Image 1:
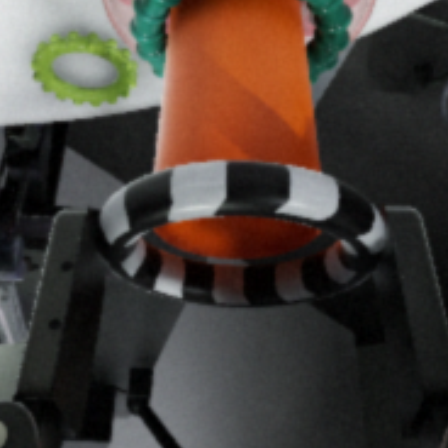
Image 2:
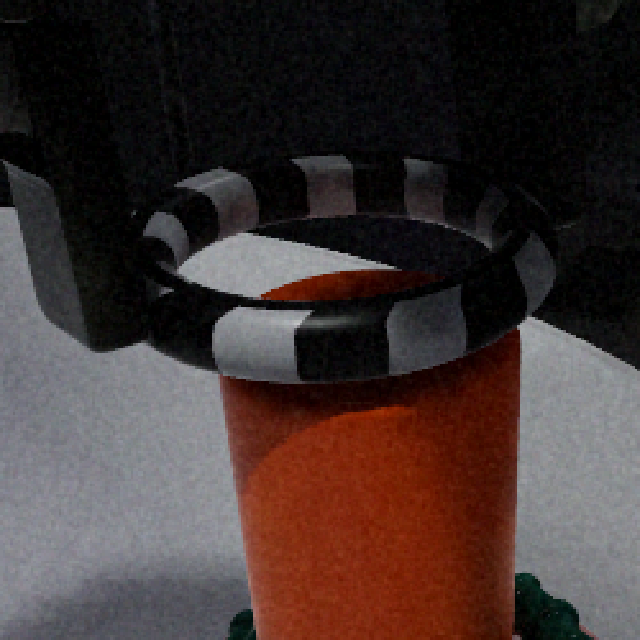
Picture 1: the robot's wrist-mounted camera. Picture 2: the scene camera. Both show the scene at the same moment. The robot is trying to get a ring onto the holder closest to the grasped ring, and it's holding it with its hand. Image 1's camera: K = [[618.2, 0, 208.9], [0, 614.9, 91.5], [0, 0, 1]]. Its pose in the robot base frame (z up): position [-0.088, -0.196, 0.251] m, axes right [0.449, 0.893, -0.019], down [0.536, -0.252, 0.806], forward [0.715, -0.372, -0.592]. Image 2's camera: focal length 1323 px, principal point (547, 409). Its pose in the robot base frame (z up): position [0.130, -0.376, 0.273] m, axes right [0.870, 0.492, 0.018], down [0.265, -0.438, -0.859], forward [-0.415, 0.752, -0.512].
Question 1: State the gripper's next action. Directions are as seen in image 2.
Move the ring 4.1 mm to the right and 8.2 mm toward the viewer. Then push it straight on.
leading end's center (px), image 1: (237, 221)
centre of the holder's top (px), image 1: (237, 232)
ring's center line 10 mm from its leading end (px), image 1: (237, 266)
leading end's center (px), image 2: (336, 287)
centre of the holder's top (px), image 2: (369, 323)
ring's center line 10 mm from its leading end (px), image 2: (330, 219)
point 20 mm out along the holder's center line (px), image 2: (361, 180)
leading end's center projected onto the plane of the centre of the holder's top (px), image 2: (336, 297)
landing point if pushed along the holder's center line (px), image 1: (237, 215)
